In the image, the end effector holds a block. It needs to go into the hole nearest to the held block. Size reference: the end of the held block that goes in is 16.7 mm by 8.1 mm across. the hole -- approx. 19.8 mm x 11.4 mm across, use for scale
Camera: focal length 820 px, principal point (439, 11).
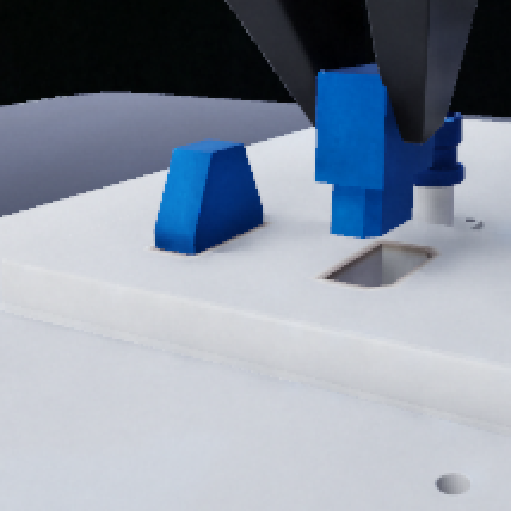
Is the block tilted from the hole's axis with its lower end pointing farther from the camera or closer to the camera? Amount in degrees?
closer, 1.7°

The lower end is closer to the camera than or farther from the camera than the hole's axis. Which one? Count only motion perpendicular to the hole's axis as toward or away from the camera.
closer

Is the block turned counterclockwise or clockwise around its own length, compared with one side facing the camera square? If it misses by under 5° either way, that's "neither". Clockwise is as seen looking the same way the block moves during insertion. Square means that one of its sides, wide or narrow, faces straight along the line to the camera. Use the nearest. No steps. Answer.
clockwise

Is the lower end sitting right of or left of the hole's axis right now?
left

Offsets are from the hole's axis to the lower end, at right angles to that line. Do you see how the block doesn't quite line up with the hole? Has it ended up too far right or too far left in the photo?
It's ended up too far left.

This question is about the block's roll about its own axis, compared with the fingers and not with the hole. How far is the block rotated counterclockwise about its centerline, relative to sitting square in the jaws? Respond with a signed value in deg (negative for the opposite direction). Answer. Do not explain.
+1.0

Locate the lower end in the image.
(375, 224)

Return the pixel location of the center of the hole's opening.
(383, 263)

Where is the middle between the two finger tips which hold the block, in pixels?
(373, 132)

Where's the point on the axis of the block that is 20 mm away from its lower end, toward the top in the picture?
(378, 104)

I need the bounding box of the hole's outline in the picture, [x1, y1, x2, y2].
[328, 243, 430, 285]

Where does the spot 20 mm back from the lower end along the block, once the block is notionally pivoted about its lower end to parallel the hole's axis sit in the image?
(374, 104)

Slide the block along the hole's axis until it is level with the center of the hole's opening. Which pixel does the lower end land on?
(376, 269)
